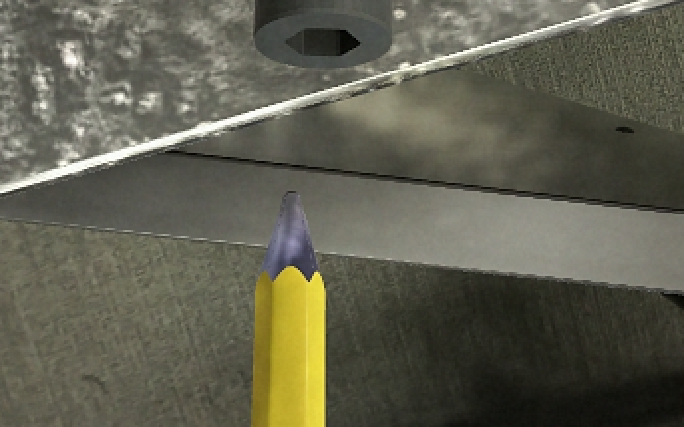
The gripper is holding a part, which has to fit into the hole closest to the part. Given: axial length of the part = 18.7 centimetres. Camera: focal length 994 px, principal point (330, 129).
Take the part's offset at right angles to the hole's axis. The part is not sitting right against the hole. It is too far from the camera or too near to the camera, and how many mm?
Too far from the camera, by 3 mm.
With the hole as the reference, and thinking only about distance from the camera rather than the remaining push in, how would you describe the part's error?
Further from the camera than the target
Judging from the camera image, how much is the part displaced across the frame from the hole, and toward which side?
3 mm toward the left
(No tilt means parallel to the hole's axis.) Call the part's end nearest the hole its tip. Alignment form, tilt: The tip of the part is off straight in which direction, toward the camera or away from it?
The tip is off straight by 7° away from the camera.
